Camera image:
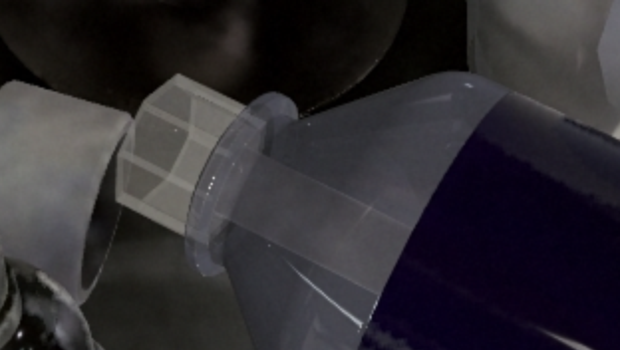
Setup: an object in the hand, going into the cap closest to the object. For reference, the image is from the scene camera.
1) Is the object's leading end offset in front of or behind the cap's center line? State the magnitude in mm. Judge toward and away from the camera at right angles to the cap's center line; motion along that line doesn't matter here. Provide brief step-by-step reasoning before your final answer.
Leading end at (157, 143), cap at (106, 212)
Gap along the axis ≈ 3.2 mm
Pushed straight in, it lands at (132, 136)
Its miss has a component of 4.9 px away from the viewer
Scale that way ≈ 1.3 px/mm
Offset = 4.9 / 1.3 = 3.8 mm
So: behind, 3.8 mm
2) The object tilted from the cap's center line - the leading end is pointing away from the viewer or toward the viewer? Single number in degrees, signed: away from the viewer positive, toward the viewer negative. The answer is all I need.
+17
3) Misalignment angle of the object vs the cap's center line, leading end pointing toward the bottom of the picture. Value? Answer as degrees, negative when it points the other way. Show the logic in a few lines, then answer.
Leading end at (157, 143)
30 mm back along its center line: (368, 249)
If it were straight, that would be at (387, 213)
The difference has a component of 40.8 px toward the bottom of the picture
At about 8.1 px/mm, that's 40.8 / 8.1 = 5.0 mm
Its back end leans asin(5.0 / 30) = 10° that way, so its leading end points toward the top of the picture
So: -10
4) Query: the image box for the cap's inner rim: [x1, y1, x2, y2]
[80, 131, 131, 290]
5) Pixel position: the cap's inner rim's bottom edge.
(85, 291)
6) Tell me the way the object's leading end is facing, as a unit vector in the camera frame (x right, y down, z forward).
[-0.88, -0.45, 0.15]
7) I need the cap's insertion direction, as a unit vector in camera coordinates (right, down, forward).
[-0.95, -0.27, -0.12]
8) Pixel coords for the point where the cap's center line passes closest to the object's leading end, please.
(132, 219)
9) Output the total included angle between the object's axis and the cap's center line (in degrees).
20°
